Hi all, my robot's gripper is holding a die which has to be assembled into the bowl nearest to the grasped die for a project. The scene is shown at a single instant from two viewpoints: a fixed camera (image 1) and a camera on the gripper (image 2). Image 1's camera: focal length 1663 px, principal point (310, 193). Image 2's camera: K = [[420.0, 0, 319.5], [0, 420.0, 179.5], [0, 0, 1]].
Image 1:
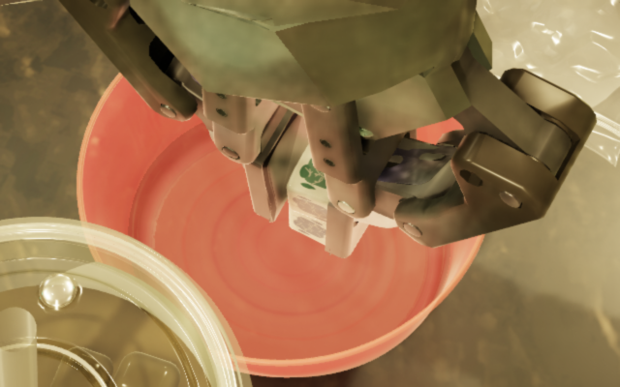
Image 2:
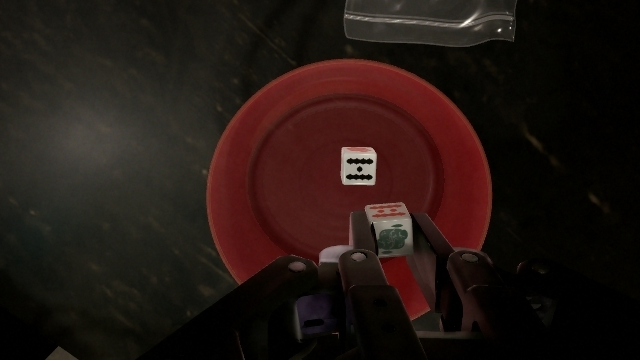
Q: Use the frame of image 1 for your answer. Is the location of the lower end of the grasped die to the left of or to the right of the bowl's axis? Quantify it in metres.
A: Right, 0.011 m

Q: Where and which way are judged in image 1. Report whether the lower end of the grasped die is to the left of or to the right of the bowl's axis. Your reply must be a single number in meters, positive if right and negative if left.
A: +0.011

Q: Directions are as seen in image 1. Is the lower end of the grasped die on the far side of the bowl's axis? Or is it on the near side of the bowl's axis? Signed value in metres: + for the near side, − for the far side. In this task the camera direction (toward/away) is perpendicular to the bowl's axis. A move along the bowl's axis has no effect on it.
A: +0.011

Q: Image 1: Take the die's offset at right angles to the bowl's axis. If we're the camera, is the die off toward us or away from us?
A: toward us

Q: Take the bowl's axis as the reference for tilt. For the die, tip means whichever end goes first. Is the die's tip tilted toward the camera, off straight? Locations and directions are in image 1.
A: No.

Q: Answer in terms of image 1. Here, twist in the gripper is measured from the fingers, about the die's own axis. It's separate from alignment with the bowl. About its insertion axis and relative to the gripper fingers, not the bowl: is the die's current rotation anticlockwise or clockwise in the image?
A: anticlockwise

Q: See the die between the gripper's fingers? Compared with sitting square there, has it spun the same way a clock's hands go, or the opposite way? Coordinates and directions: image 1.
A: It has spun the opposite way to a clock's hands, by 8.0°.

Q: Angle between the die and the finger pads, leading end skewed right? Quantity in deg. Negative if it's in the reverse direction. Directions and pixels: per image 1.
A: 0.0
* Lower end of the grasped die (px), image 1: (324, 195)
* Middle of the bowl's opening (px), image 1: (284, 170)
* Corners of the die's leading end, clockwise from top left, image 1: (308, 161), (361, 179), (340, 230), (287, 211)
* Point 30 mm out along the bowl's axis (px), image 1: (281, 114)
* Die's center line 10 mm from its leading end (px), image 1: (323, 180)
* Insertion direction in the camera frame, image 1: [0.01, 0.49, 0.87]
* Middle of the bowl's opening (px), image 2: (347, 207)
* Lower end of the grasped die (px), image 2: (385, 220)
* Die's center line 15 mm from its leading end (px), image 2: (391, 237)
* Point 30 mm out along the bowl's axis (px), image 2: (352, 233)
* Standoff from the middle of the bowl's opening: 0.005 m
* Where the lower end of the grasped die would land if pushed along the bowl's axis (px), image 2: (383, 217)
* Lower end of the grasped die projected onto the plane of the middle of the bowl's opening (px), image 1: (324, 203)

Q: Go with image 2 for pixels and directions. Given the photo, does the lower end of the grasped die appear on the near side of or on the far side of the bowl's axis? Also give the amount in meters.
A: Far side, 0.008 m

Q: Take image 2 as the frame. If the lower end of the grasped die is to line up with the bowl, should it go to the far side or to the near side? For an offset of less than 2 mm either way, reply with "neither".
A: Near side

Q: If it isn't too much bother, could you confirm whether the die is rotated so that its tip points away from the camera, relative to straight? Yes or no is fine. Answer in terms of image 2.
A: No

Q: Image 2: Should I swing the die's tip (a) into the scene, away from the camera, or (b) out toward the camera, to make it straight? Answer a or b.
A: a
